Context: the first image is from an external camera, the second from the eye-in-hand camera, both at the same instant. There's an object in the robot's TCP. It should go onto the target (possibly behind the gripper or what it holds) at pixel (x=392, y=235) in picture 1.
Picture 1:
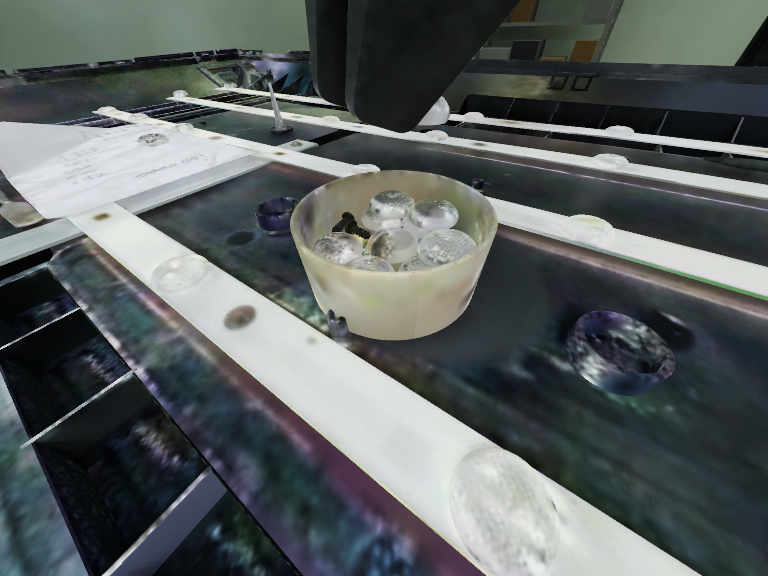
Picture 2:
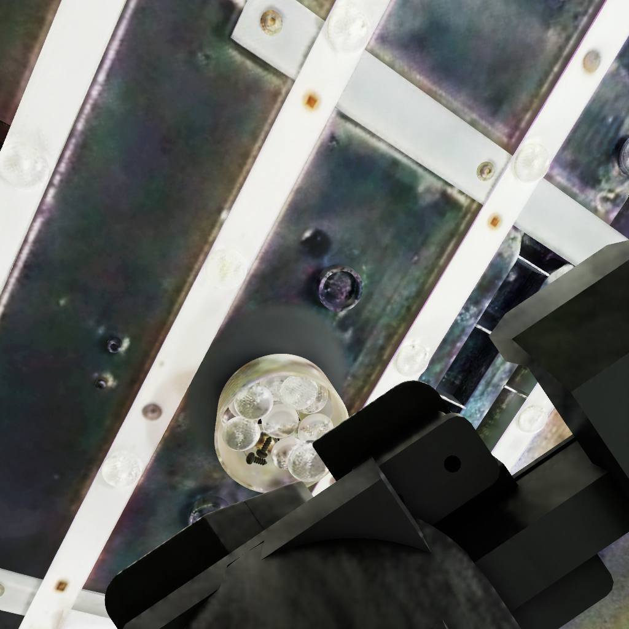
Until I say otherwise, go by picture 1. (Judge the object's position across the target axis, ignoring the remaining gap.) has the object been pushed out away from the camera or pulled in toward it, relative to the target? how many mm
pulled in toward the camera, 6 mm
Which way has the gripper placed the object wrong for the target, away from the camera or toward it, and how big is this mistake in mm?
Toward the camera, 6 mm.
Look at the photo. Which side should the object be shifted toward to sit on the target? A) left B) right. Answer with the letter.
A
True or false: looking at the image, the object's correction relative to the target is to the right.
False
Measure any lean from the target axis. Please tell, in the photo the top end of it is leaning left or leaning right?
right
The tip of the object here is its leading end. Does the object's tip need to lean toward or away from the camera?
It needs to lean away from the camera.
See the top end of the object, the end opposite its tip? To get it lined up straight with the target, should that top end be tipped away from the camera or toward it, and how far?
Toward the camera, 2.2 degrees.
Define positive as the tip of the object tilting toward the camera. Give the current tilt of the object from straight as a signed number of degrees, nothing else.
2.2
